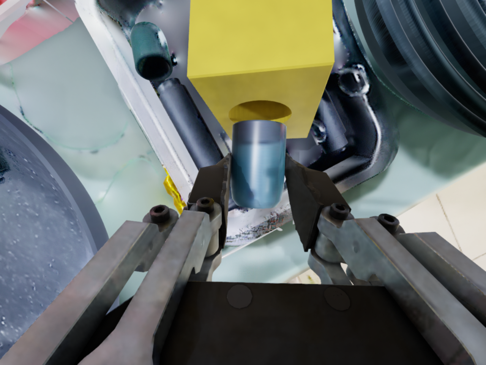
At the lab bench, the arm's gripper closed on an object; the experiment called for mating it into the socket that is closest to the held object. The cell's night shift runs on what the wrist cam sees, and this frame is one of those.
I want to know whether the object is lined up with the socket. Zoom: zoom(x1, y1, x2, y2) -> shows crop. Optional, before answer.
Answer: zoom(180, 50, 370, 240)
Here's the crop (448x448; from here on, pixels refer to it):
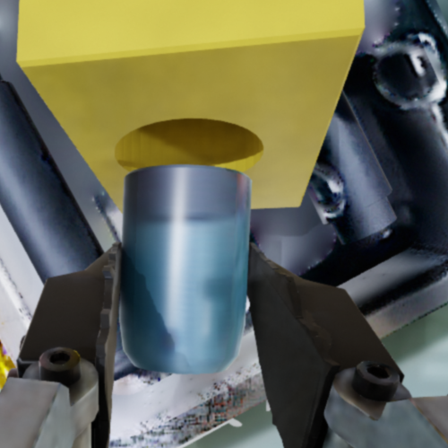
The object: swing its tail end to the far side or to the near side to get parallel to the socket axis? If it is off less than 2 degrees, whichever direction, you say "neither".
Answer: near side
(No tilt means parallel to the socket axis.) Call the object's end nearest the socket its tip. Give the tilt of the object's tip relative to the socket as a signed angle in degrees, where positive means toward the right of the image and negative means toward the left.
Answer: +2°
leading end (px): (187, 178)
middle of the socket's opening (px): (188, 155)
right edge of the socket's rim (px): (263, 153)
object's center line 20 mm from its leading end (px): (184, 263)
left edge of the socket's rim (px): (114, 156)
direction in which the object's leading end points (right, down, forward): [0.04, -1.00, -0.06]
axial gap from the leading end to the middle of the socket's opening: 5.8 mm
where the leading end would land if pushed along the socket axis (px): (187, 154)
